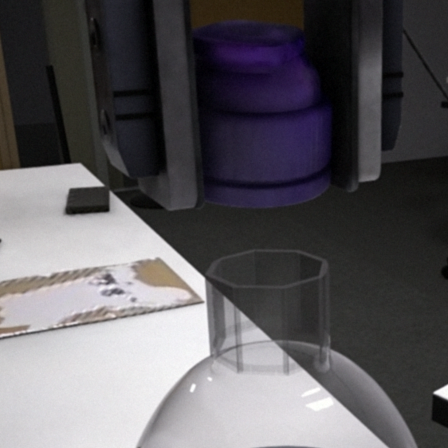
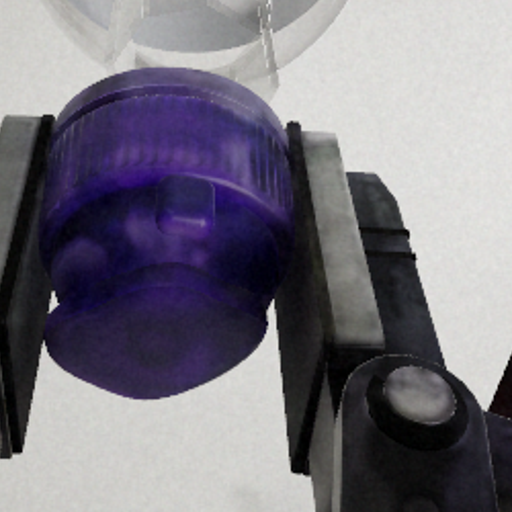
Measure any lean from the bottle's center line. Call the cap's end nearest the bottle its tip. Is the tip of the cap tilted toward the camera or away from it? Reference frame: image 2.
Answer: toward

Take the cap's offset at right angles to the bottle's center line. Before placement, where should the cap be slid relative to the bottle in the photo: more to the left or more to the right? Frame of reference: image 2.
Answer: It should be slid more to the right.
